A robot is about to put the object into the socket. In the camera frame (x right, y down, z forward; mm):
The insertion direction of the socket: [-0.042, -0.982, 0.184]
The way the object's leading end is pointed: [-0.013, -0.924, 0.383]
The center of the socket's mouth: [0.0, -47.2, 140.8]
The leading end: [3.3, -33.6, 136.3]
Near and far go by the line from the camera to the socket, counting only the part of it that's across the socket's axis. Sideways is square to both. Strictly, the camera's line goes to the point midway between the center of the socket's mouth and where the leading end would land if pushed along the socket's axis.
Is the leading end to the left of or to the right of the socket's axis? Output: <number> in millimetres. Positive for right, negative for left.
2.7

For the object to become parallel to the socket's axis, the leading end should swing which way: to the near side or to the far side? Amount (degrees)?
Near side, 12°

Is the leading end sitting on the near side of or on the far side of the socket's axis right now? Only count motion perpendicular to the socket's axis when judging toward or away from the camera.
Near side

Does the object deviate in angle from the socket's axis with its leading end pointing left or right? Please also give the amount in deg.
Right, 1°
